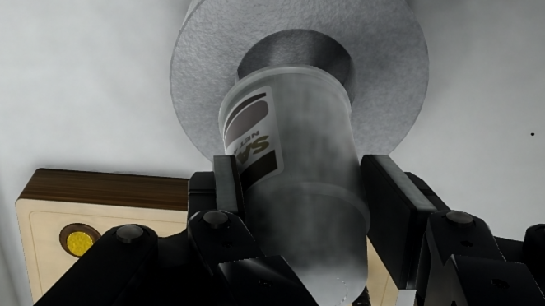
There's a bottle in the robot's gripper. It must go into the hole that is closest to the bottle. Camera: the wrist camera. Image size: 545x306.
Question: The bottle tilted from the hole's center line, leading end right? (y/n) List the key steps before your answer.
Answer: Leading end at (283, 116)
50 mm back along its center line: (304, 230)
If it were straight, that would be at (288, 203)
The difference has a component of 13.8 px right
At about 3.7 px/mm, that's 13.8 / 3.7 = 3.7 mm
Its rear end leans asin(3.7 / 50) = 4° that way, so its leading end points left
Answer: No
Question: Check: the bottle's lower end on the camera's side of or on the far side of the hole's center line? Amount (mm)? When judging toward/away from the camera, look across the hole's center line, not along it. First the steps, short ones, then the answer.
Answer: Leading end at (283, 116), hole at (295, 86)
Gap along the axis ≈ 26.9 mm
Pushed straight in, it lands at (281, 83)
Its miss has a component of 3.9 px towards the camera
Scale that way ≈ 2.35 px/mm
Offset = 3.9 / 2.35 = 1.7 mm
Answer: Camera's side, 1.7 mm
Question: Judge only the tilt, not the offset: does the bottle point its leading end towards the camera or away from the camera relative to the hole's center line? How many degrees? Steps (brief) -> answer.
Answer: Leading end at (283, 116)
50 mm back along its center line: (304, 230)
If it were straight, that would be at (288, 203)
The difference has a component of 30.4 px away from the camera
At about 2.9 px/mm, that's 30.4 / 2.9 = 10.5 mm
Its rear end leans asin(10.5 / 50) = 12° that way, so its leading end points towards the camera
Answer: Towards, 12°
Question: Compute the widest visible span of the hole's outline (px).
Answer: 123 px
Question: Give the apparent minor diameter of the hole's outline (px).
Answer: 109 px
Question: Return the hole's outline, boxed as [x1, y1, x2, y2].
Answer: [234, 28, 357, 138]
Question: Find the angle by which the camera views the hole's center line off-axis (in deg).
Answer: 25°
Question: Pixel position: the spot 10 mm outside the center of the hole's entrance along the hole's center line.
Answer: (296, 98)
